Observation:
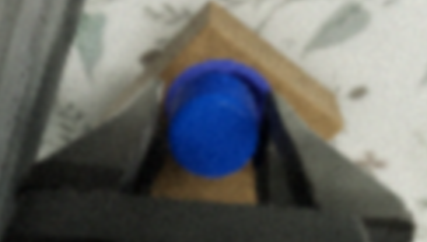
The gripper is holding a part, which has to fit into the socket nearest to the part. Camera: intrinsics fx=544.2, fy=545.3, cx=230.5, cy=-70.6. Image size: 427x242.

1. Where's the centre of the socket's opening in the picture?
(220, 108)
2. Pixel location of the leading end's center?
(213, 111)
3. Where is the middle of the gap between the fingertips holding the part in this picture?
(213, 106)
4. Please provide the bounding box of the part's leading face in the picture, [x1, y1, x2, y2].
[170, 71, 255, 149]
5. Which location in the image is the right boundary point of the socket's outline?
(264, 109)
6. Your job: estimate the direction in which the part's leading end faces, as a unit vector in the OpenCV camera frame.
[-0.02, -0.20, 0.98]
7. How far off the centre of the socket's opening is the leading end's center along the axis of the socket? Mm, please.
3 mm
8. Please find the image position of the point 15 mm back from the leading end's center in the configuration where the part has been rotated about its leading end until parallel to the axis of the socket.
(211, 140)
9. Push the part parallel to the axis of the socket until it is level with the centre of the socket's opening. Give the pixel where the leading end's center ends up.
(213, 106)
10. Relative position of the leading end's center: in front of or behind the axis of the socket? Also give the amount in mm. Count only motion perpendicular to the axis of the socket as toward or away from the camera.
0 mm
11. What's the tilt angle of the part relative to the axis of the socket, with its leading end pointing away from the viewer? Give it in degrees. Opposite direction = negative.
+6
